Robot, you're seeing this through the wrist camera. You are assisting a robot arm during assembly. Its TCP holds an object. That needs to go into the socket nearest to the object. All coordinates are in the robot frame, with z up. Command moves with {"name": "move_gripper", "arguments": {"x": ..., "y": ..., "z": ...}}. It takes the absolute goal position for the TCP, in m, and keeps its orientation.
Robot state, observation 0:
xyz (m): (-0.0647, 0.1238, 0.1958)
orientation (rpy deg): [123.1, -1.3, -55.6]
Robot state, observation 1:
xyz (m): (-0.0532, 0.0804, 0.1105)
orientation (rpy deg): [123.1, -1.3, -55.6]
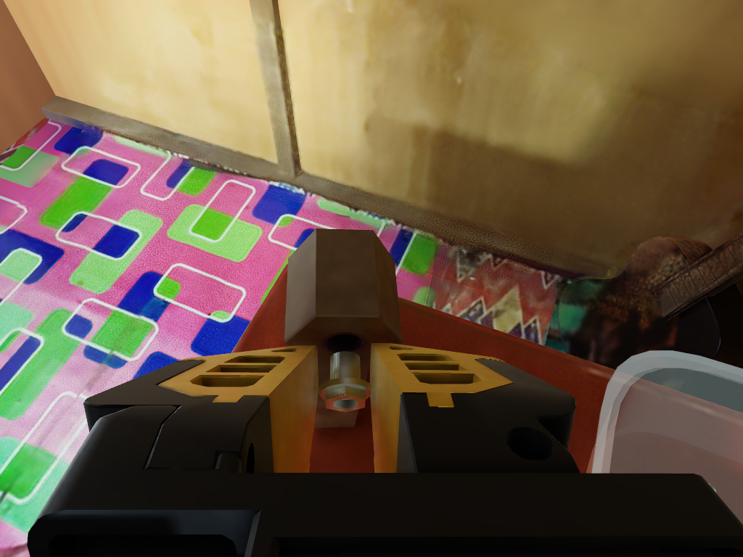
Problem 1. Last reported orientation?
[123.1, -1.3, -55.6]

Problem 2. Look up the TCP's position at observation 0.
(-0.0647, 0.1238, 0.1958)
